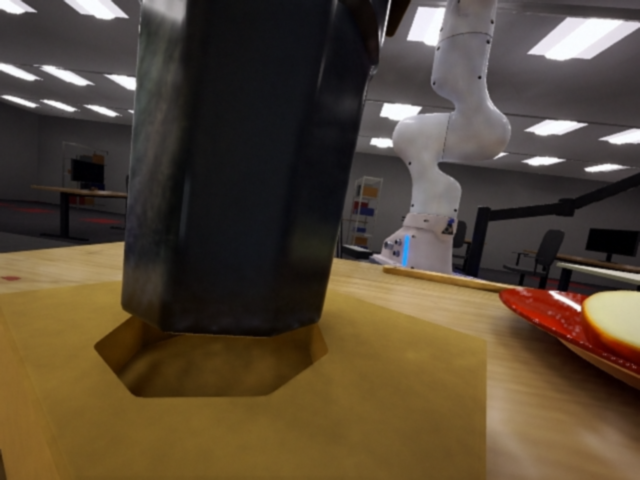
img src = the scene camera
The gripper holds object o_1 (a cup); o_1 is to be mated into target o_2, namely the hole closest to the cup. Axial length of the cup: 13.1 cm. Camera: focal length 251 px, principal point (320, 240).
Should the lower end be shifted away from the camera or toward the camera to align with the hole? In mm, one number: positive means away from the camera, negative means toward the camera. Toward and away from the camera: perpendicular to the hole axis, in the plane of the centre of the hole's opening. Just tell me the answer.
-4
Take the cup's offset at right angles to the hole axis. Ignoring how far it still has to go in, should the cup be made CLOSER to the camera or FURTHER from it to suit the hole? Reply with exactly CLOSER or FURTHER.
CLOSER
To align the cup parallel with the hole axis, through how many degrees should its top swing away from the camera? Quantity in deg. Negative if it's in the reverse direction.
-8
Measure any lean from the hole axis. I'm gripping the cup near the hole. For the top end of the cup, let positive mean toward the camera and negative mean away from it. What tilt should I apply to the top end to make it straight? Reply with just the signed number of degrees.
8
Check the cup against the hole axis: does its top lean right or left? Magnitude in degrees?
Right, 2°
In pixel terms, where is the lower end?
(232, 308)
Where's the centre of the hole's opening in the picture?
(229, 328)
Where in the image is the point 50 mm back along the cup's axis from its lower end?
(255, 149)
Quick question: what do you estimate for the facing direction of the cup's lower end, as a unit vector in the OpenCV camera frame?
[-0.13, 0.99, -0.05]
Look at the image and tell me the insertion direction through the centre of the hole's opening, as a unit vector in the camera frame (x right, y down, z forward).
[-0.14, 0.99, 0.09]
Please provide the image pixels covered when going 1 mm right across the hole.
3.6
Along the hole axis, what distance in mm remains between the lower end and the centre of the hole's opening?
4 mm
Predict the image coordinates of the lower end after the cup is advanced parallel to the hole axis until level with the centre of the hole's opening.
(231, 322)
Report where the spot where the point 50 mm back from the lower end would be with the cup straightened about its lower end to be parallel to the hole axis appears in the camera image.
(250, 141)
